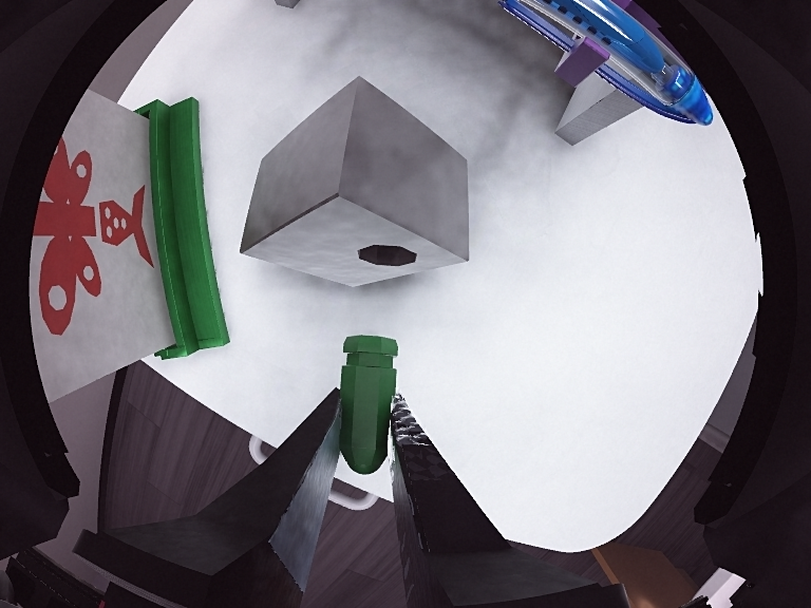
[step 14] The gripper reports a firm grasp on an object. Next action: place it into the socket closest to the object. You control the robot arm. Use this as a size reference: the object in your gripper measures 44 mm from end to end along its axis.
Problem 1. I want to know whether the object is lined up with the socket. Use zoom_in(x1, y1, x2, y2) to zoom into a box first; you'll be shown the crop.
zoom_in(190, 210, 520, 540)
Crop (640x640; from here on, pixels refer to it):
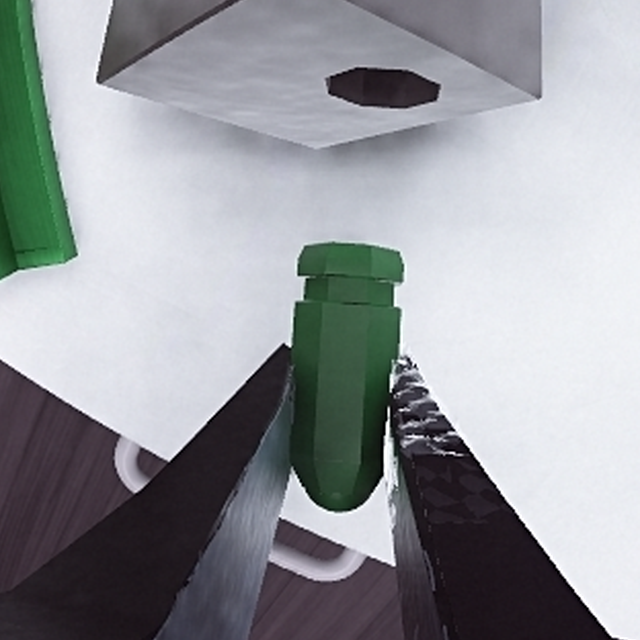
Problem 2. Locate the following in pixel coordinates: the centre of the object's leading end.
(353, 249)
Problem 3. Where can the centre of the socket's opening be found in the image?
(382, 89)
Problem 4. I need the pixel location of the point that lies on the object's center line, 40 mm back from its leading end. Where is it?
(338, 489)
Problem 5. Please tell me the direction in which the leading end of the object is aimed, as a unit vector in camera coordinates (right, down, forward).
[0.05, -0.97, 0.24]
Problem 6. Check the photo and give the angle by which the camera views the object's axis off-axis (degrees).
82°
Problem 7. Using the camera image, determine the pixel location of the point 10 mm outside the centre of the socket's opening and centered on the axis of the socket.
(378, 149)
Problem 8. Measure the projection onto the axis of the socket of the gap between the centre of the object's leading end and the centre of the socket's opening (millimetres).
25.0 mm
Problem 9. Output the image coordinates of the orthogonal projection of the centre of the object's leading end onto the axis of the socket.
(372, 244)
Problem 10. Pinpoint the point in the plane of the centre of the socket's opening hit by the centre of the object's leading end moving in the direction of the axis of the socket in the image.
(363, 106)
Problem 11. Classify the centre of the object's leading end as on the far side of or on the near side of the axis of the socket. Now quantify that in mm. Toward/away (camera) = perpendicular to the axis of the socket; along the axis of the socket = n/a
far side, 8.9 mm
